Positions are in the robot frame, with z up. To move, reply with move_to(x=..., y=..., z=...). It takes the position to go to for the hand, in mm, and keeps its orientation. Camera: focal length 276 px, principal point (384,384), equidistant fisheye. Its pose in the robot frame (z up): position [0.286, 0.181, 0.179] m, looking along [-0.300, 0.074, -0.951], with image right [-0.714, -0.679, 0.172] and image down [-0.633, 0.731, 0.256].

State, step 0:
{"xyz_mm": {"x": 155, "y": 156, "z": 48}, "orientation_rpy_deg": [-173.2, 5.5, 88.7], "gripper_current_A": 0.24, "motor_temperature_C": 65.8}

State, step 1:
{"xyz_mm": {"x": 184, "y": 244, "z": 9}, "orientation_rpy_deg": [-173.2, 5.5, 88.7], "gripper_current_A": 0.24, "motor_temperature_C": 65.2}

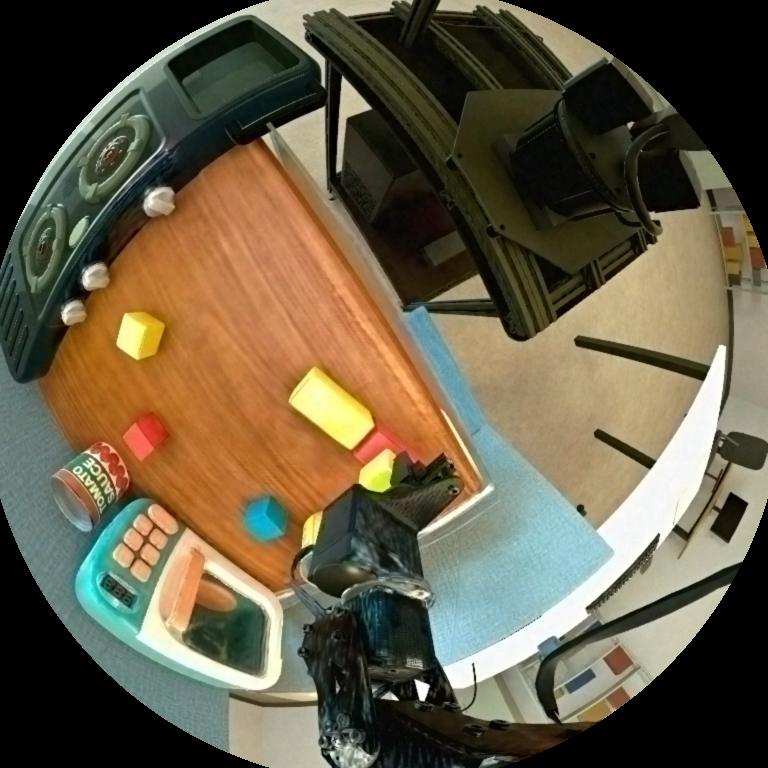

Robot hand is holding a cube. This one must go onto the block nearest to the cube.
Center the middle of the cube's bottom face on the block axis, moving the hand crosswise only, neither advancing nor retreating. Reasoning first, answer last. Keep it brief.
Now at {"x": 184, "y": 244, "z": 9}
Move by {"x": -6, "y": -5, "z": 0}
x: 184 - 6 = 178
y: 244 - 5 = 239
z: 9 + 0 = 9
Answer: move_to(x=178, y=239, z=9)
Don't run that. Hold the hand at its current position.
move_to(x=184, y=244, z=9)
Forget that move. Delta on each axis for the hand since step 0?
{"x": 29, "y": 88, "z": -39}
